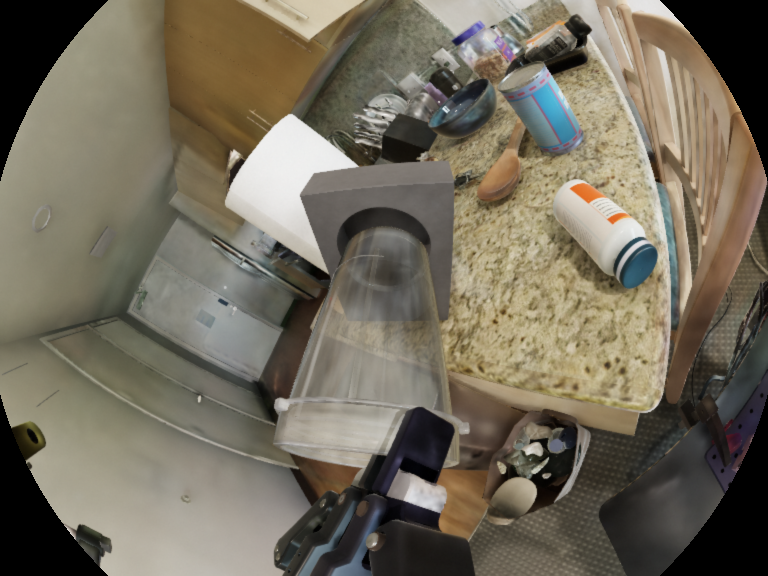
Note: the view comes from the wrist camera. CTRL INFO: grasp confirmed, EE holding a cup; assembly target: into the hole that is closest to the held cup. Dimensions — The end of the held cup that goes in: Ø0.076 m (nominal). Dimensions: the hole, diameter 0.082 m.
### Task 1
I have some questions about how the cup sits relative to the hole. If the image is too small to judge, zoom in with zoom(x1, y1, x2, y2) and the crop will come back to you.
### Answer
zoom(110, 10, 570, 470)
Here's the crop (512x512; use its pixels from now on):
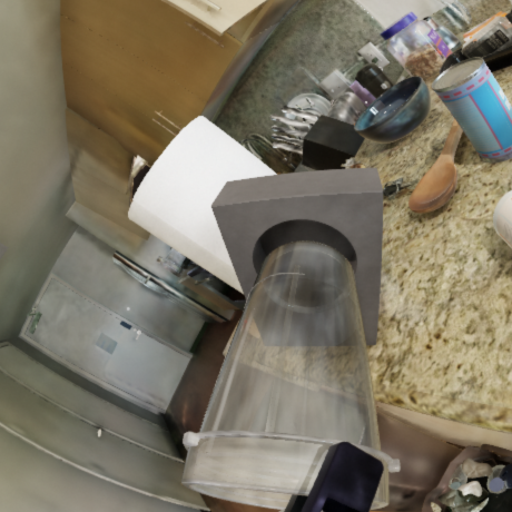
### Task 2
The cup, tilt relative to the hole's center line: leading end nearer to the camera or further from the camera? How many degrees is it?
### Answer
0°
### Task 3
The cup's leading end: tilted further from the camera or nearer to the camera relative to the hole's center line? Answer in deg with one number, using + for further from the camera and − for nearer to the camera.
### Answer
0
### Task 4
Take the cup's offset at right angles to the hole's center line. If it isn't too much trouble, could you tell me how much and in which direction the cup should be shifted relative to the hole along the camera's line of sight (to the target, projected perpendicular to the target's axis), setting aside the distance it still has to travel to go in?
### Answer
4 mm toward the camera
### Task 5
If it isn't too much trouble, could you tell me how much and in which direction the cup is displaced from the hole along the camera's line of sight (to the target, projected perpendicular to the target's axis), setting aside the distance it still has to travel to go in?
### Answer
4 mm away from the camera
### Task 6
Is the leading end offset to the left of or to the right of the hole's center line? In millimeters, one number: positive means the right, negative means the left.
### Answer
4
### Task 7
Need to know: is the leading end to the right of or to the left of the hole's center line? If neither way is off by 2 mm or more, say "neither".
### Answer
right
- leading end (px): (307, 277)
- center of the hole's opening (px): (304, 264)
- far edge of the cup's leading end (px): (303, 307)
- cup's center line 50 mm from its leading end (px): (301, 328)
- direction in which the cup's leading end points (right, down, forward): [0.07, -0.75, 0.66]
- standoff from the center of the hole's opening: 10 mm
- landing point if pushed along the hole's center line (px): (308, 268)
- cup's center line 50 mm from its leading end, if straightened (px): (300, 329)
